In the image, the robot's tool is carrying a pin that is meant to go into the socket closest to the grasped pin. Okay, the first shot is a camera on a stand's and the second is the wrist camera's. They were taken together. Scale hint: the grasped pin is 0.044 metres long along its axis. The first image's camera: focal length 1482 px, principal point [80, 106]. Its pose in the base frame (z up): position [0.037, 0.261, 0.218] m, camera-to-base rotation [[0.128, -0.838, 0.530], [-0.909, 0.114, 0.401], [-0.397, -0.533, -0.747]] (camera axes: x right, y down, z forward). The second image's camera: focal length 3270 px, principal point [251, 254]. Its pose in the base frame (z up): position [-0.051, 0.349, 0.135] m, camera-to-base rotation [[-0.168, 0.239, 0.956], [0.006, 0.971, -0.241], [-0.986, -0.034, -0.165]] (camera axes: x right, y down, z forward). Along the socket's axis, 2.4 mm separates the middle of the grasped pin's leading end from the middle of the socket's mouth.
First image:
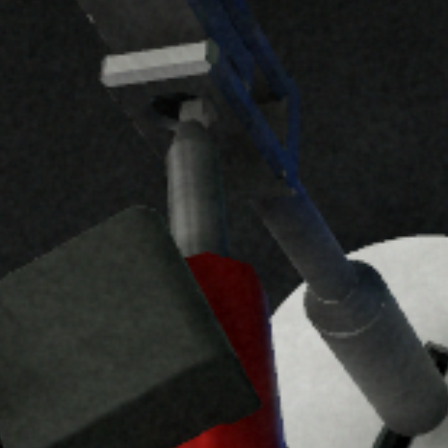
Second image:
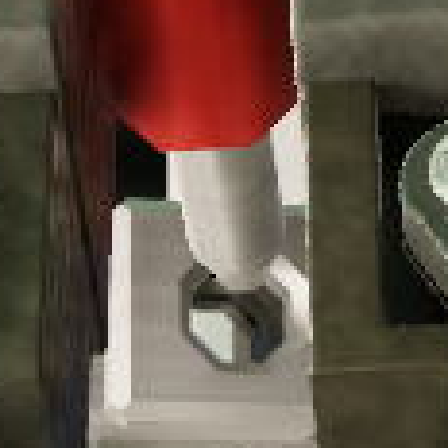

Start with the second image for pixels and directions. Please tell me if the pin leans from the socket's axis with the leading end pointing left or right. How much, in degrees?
16° right

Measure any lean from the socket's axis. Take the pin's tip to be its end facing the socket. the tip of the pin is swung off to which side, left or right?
right

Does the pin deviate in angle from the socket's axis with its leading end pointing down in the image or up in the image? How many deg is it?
13° down

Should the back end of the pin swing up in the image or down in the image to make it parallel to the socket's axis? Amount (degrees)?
13° down

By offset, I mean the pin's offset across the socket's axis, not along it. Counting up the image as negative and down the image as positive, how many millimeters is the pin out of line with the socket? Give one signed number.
-1 mm

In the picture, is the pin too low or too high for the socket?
It's too high in the picture.
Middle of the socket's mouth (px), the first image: [180, 111]
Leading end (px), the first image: [190, 128]
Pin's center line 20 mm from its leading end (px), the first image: [202, 279]
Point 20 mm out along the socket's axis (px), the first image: [161, 300]
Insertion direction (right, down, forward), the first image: [0.12, -0.85, 0.51]
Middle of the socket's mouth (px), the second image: [244, 308]
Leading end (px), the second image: [244, 270]
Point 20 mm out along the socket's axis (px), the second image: [327, 213]
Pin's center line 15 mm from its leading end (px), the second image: [218, 129]
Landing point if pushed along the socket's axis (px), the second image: [235, 280]
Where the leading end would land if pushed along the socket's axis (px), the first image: [192, 107]

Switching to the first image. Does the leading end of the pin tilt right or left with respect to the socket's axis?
Left

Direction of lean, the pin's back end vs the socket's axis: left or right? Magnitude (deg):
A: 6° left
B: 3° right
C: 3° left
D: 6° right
D
